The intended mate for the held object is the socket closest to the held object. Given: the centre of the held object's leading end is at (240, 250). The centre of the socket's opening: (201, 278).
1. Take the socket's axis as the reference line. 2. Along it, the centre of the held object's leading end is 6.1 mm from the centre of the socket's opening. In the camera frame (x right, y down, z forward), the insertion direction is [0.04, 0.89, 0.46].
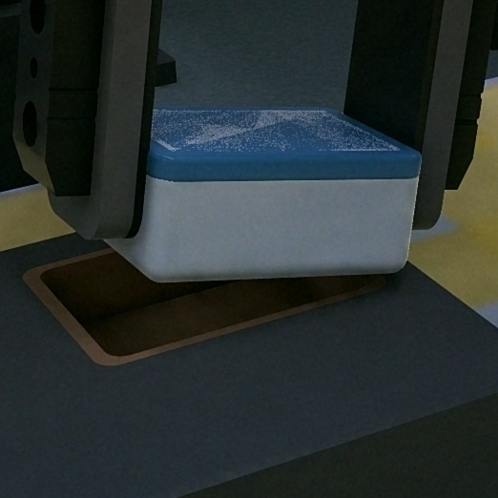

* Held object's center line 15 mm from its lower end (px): (250, 154)
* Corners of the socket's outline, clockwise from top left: (34, 272), (278, 208), (374, 284), (112, 360)
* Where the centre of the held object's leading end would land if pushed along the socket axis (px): (242, 286)
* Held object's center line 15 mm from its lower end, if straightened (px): (234, 160)
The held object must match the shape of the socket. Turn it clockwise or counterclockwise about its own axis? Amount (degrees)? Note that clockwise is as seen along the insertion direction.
Counterclockwise, 1.7°
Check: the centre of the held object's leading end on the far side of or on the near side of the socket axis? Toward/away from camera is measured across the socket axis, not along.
Near side
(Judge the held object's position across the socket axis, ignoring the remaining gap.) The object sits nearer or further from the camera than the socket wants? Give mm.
Nearer, 3.4 mm.
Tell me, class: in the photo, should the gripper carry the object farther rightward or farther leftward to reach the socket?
It should carry it farther leftward.
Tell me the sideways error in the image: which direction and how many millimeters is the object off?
Right, 6.1 mm
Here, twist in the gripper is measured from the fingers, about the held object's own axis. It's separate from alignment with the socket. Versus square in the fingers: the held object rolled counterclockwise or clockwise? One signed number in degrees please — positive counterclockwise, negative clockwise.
-0.4
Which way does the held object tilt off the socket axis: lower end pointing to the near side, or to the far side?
Near side
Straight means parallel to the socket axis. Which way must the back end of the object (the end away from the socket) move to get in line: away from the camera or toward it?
Toward it
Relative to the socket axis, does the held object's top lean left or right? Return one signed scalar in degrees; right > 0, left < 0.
9.4
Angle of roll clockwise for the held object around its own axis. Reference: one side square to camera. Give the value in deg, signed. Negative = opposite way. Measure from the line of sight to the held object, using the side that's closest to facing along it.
-26.7
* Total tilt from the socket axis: 13.7°
